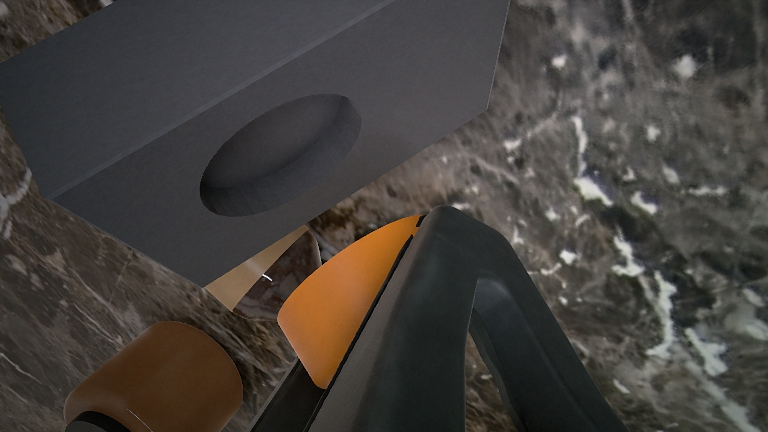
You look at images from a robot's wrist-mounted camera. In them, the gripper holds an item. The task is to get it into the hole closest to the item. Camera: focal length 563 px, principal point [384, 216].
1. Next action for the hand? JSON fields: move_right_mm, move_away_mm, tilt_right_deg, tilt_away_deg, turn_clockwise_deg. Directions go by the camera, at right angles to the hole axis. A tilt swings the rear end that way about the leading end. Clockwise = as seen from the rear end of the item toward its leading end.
{"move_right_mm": 0.3, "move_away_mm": 4.7, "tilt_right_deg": -1, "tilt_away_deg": 0, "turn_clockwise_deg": 0}
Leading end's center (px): [357, 273]
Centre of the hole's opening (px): [285, 160]
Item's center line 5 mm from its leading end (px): [373, 295]
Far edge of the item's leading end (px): [368, 289]

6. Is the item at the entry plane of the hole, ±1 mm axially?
No
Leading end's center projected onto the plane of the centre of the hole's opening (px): [277, 151]
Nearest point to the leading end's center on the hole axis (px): [362, 277]
